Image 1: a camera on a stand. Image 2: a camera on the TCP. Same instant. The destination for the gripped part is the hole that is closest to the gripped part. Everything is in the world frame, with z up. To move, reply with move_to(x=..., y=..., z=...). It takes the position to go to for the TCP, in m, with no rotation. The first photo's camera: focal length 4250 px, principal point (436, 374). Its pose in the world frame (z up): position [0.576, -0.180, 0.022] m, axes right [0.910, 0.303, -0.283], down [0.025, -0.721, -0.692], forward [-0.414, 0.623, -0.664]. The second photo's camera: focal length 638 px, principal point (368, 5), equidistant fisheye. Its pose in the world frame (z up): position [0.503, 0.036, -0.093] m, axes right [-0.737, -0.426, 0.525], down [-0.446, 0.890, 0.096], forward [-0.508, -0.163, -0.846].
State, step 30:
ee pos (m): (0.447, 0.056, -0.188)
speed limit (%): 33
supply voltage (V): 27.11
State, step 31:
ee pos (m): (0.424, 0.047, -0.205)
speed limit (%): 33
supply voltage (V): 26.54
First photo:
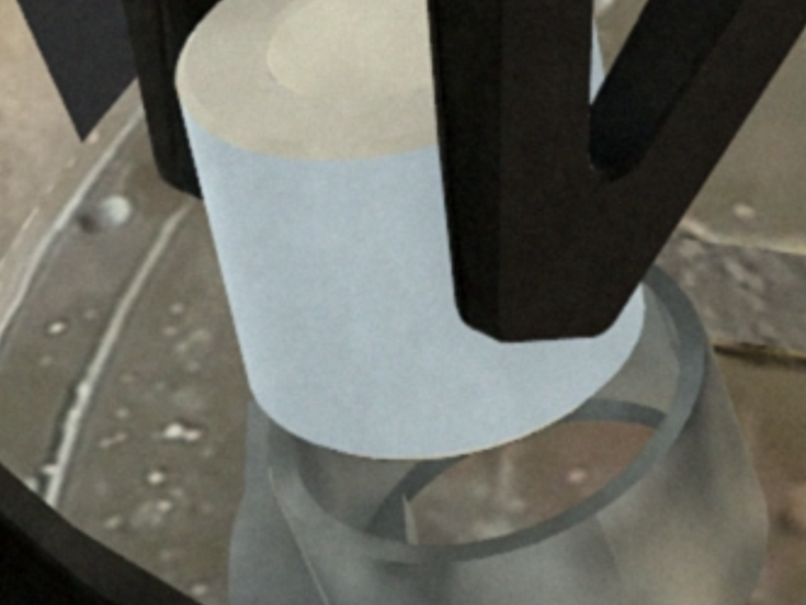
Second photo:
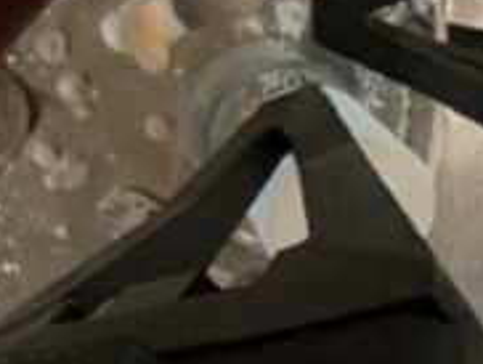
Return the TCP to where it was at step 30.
move_to(x=0.447, y=0.056, z=-0.188)
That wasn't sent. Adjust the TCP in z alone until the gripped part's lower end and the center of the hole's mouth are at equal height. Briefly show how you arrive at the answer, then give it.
Now at (0.424, 0.047, -0.205)
Move by (0.000, 0.000, -0.005)
x: 0.424 + 0.000 = 0.424
y: 0.047 + 0.000 = 0.047
z: -0.205 - 0.005 = -0.210
Answer: move_to(x=0.424, y=0.047, z=-0.210)
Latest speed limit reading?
33%
